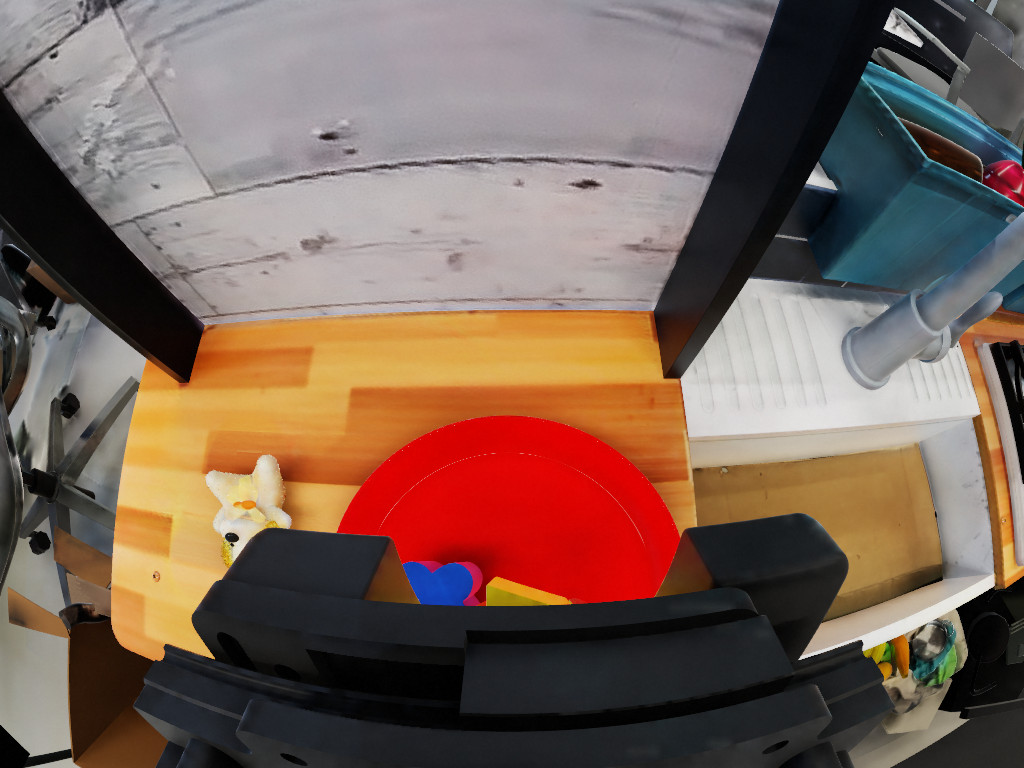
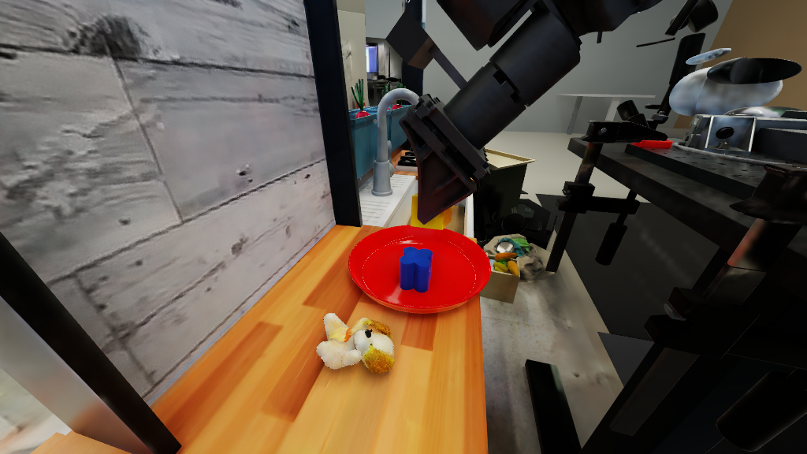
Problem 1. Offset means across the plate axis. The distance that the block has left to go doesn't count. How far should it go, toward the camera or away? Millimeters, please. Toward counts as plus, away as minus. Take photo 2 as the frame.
+9.4 mm
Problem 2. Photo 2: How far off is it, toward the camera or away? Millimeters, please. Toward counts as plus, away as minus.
-9.4 mm
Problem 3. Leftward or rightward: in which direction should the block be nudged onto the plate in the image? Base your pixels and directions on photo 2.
Leftward
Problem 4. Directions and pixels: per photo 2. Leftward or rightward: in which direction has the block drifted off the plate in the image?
Rightward
